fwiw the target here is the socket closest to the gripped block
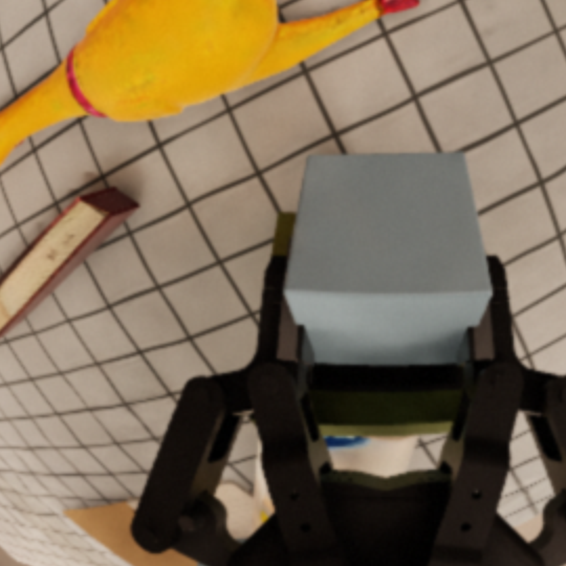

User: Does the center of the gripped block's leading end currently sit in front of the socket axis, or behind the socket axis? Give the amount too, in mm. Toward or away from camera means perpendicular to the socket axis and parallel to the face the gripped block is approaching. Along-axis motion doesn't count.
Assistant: Behind, 3.4 mm
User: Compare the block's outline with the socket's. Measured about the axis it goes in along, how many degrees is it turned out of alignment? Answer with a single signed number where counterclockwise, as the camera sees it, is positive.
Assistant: -2 degrees
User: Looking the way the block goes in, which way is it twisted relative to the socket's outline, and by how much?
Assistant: Clockwise, 2°
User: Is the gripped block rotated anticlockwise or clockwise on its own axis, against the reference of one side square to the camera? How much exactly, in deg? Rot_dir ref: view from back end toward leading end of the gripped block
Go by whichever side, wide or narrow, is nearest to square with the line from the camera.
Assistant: Anticlockwise, 1°
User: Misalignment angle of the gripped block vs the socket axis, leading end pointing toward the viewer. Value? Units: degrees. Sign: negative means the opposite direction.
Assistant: -2
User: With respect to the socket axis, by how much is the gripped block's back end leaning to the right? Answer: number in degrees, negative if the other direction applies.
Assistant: -4
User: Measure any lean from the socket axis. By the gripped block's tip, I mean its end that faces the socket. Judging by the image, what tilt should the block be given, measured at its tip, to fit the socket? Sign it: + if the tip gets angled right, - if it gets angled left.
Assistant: -4°
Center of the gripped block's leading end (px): (385, 301)
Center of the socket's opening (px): (381, 322)
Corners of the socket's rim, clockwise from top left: (316, 263), (441, 265), (457, 383), (309, 385)
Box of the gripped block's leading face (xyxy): [310, 243, 462, 365]
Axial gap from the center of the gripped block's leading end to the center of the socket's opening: 10.6 mm
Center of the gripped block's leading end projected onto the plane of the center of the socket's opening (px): (382, 314)
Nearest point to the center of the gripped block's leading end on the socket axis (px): (384, 309)
